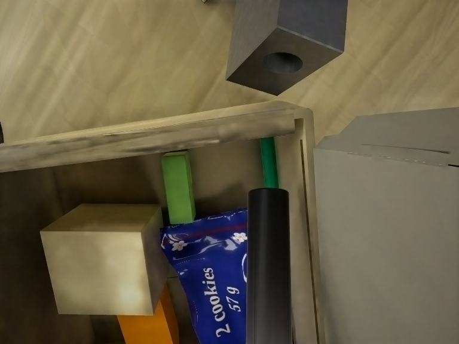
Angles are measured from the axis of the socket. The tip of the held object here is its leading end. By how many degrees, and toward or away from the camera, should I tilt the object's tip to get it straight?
4 degrees, toward the camera.
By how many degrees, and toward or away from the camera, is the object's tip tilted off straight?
4 degrees, away from the camera.
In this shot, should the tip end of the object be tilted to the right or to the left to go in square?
It should be tilted to the right.
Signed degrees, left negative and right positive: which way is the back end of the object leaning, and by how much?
+7°
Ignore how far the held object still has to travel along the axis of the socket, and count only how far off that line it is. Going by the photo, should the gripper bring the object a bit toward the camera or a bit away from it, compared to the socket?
A bit away from the camera, 2.0 mm.
